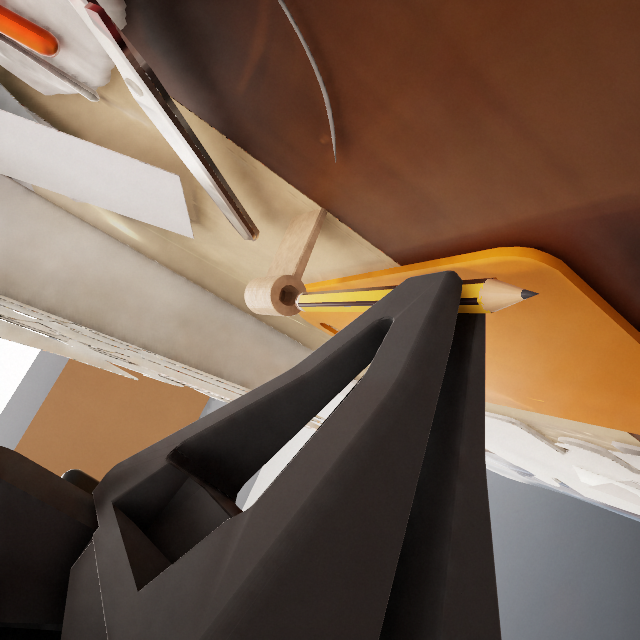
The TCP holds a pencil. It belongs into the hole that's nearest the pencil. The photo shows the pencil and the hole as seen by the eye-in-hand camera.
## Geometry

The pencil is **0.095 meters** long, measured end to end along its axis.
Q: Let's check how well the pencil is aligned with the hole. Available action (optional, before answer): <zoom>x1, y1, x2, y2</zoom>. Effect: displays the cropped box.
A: <zoom>260, 250, 360, 350</zoom>
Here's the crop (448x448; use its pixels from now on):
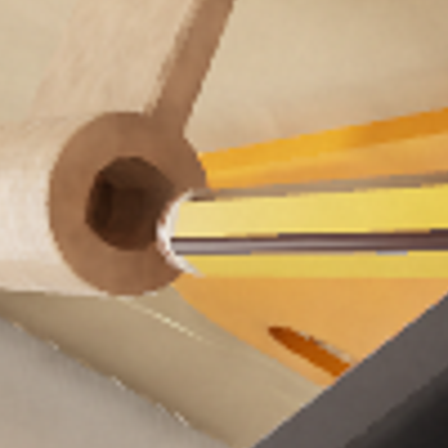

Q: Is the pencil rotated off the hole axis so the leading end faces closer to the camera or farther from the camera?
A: farther
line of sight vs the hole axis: 28 deg
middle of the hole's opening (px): (130, 204)
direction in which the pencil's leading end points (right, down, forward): [-0.46, -0.02, 0.89]

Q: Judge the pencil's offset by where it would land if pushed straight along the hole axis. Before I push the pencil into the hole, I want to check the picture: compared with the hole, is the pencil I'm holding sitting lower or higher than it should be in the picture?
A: lower

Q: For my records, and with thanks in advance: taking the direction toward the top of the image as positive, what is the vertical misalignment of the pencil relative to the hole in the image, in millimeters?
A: -2.3 mm
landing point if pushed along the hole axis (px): (138, 231)

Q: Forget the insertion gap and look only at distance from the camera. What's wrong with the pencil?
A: Too far from the camera.

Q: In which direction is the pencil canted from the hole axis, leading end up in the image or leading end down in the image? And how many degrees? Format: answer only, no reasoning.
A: down, 1 deg
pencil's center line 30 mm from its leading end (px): (379, 226)
